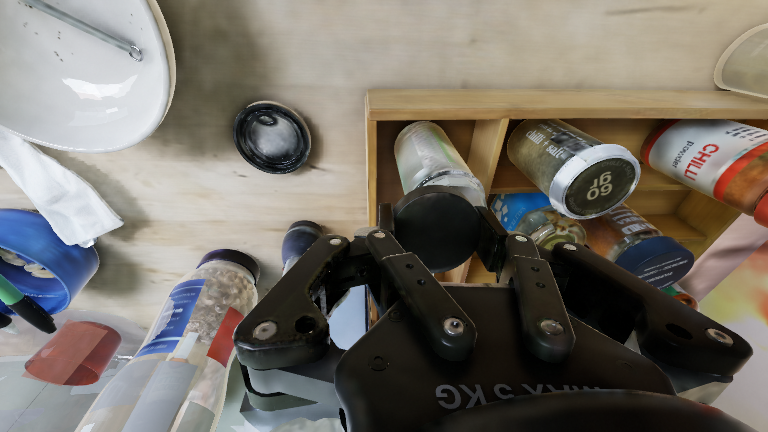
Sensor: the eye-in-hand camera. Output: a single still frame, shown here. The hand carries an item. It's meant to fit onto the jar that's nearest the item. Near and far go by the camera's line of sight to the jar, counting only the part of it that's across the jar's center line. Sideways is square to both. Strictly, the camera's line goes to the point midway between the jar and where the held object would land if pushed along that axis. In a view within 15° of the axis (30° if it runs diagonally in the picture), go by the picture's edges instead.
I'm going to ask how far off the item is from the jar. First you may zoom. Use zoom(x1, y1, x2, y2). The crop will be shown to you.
zoom(340, 110, 540, 310)
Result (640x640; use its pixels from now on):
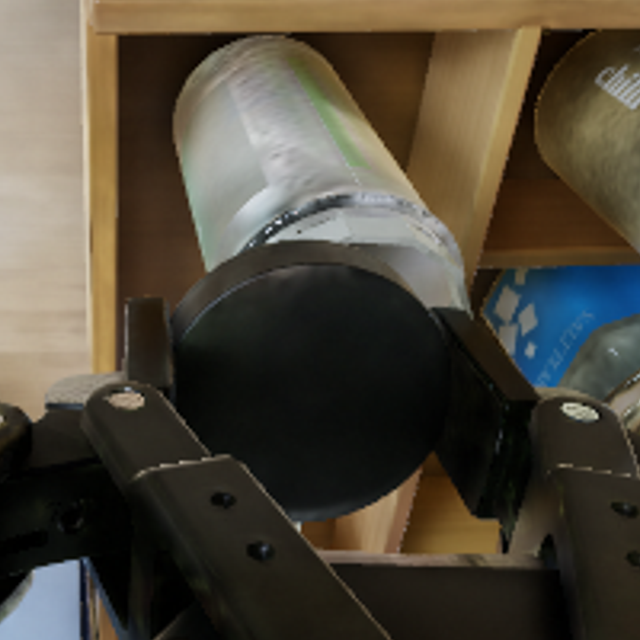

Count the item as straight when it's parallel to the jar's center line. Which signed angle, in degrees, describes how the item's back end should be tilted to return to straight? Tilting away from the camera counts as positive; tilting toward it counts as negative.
+12°

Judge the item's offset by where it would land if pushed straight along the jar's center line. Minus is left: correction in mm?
12.1 mm

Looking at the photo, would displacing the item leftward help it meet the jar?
No
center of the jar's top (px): [353, 337]
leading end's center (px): [294, 371]
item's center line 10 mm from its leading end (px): [305, 397]
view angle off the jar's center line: 40°
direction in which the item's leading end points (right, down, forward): [-0.03, -0.41, 0.91]
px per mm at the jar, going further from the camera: 4.2
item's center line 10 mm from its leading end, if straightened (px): [306, 407]
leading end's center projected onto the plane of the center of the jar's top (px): [287, 351]
